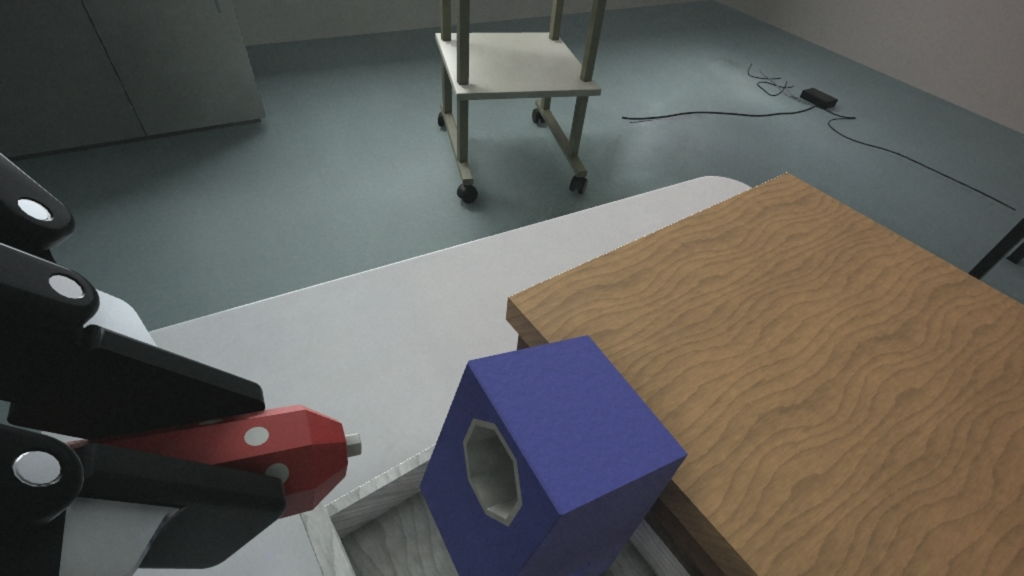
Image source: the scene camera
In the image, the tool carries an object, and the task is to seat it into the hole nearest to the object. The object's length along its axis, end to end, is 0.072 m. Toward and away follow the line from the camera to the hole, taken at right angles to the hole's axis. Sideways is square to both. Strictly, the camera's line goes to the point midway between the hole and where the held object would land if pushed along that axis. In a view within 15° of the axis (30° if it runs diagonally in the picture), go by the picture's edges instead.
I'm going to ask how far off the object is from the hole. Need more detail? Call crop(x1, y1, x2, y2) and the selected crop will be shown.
crop(200, 186, 590, 576)
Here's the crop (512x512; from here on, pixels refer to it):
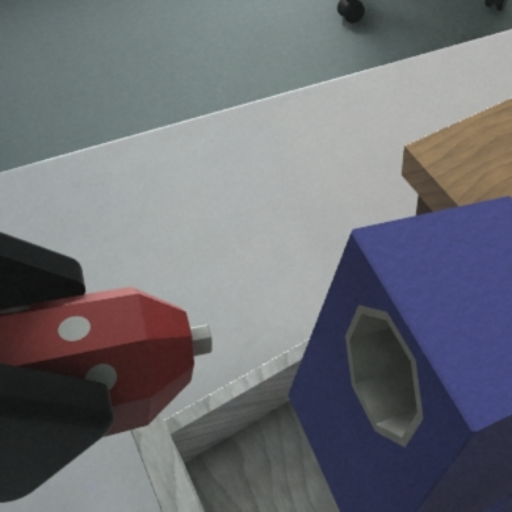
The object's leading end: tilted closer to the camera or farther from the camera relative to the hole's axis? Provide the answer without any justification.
Closer
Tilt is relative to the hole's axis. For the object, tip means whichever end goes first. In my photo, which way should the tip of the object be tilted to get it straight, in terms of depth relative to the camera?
Away from the camera
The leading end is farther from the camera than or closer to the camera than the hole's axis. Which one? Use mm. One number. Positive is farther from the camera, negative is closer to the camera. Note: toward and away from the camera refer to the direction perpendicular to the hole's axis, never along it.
3
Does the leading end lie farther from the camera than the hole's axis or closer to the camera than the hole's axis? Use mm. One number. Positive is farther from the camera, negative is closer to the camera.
3
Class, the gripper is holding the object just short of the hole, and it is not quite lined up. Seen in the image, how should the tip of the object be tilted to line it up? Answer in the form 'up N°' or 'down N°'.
up 4°
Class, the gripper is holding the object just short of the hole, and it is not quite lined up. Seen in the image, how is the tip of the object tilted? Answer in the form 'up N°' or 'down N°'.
down 4°
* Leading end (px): x=209, y=338
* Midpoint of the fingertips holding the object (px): x=57, y=371
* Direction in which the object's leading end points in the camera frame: [0.86, -0.06, 0.51]
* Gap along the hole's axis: 30 mm
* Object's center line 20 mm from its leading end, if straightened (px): x=89, y=372
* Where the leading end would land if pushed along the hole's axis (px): x=352, y=298
